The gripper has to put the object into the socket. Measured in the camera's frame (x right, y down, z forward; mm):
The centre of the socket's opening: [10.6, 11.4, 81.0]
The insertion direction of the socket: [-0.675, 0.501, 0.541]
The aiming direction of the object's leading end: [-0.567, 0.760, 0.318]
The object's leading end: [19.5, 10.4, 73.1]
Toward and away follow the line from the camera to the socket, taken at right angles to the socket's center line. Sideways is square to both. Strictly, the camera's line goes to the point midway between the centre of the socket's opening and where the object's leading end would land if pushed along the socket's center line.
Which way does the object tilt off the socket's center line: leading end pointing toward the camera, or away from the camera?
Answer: toward
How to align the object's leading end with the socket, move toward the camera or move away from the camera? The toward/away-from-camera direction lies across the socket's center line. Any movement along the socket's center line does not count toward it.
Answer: away
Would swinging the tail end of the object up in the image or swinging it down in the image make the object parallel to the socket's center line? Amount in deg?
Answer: down, 19°
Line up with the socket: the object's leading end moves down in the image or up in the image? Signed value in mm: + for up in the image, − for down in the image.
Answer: +5
